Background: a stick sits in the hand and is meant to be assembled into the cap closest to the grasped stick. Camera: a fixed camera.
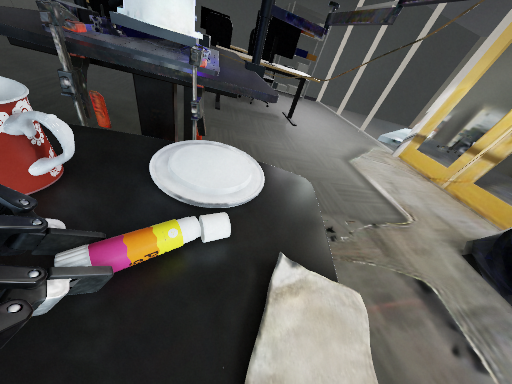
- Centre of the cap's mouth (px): [201, 229]
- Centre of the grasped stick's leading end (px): [196, 226]
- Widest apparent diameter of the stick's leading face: 21 px
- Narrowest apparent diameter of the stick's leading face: 7 px
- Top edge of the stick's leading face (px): [193, 215]
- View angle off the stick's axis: 72°
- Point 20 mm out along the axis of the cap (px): [182, 232]
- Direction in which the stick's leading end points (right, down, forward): [0.75, -0.21, 0.62]
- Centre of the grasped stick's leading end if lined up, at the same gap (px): [197, 229]
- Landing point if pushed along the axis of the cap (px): [200, 225]
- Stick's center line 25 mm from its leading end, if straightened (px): [172, 230]
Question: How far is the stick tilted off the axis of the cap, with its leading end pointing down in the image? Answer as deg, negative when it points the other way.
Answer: -9
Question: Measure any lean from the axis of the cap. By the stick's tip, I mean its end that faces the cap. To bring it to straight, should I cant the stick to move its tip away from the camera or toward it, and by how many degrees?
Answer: Tip toward the camera, 10°
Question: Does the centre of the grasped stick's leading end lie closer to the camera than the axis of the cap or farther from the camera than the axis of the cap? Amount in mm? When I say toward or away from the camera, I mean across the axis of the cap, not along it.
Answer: Hard to tell from this view: probably between 13.0 mm closer and 13.0 mm farther. A closer look or another angle would help.
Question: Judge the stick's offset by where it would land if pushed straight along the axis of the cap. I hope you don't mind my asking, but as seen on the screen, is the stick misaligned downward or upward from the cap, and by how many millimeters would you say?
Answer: Upward, 4.2 mm
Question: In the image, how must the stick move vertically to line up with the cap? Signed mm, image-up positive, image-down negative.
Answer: -4.2 mm
